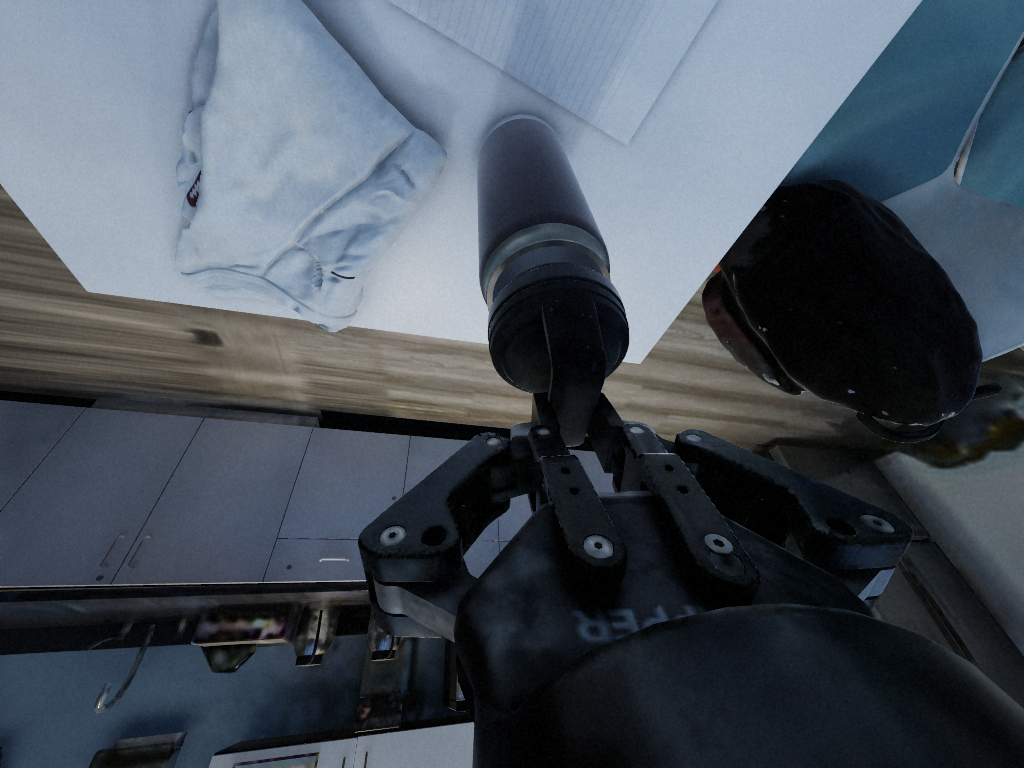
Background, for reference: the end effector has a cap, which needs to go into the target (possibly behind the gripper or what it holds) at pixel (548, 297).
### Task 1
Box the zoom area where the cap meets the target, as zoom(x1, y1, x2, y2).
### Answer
zoom(460, 180, 720, 440)
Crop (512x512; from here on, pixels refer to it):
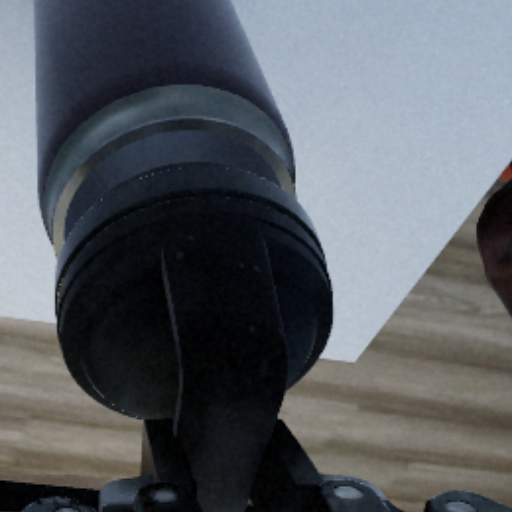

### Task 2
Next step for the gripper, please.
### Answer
Move the cap 1 mm left and 1 mm to the far side. Then push it straight in.

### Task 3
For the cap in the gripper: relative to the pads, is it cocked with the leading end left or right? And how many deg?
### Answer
0°

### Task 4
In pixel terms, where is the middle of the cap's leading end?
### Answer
(183, 264)

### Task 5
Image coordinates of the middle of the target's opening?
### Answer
(173, 232)

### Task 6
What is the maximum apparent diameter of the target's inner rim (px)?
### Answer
224 px

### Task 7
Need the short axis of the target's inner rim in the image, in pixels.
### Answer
176 px

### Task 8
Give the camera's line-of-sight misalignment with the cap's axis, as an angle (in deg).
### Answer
41°

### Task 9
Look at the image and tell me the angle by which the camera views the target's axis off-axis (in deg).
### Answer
39°

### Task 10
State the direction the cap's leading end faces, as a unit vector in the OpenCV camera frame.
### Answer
[-0.04, -0.78, 0.63]

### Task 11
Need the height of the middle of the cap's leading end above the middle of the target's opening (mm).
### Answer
17 mm

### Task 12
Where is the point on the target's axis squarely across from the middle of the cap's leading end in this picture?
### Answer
(181, 267)

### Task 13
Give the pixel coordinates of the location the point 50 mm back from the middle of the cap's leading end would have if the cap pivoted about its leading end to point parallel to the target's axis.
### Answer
(209, 392)

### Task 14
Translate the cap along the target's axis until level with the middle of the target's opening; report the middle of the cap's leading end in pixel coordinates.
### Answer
(175, 229)
